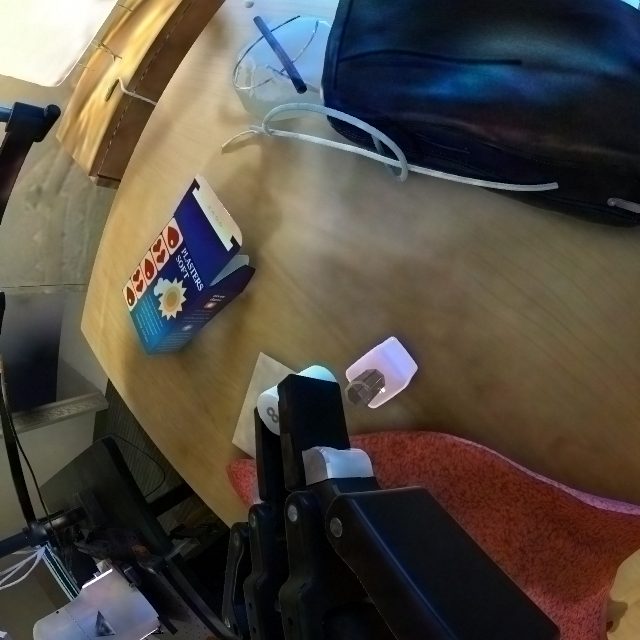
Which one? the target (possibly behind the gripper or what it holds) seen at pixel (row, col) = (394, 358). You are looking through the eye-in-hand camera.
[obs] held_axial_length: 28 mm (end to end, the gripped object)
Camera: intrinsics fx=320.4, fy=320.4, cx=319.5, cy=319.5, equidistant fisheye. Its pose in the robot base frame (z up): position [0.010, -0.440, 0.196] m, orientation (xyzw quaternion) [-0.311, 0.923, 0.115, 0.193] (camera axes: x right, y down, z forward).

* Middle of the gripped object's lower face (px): [321, 385]
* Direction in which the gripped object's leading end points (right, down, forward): [0.61, -0.23, 0.76]
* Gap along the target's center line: 18.5 mm
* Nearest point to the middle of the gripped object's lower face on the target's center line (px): [343, 408]
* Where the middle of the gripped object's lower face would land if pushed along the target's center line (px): [338, 374]
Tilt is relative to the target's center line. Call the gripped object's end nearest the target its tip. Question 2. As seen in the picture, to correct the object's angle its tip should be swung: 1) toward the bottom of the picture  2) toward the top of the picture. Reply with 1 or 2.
1
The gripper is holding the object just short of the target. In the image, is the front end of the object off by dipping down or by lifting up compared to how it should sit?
up
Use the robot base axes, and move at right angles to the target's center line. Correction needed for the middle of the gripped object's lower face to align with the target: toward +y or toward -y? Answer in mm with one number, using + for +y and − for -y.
1.0
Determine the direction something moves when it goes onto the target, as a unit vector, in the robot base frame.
[0.00, 0.00, -1.00]
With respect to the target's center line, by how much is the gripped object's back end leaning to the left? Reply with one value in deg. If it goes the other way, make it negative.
13
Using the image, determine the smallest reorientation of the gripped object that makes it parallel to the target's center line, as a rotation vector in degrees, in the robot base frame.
[14, -5, 0]
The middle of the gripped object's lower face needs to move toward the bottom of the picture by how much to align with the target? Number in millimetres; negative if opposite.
8.3
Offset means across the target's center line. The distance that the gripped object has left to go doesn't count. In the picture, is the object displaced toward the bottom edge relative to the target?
No
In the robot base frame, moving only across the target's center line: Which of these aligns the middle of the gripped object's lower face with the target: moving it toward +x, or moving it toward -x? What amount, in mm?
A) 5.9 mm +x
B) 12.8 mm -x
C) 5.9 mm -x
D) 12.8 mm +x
B
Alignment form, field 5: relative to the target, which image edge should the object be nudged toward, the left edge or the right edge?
Right edge
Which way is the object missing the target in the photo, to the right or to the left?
It's missing it to the left.
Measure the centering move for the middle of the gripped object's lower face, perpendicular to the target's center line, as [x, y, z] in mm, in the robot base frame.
[-12.8, 1.0, 0.0]
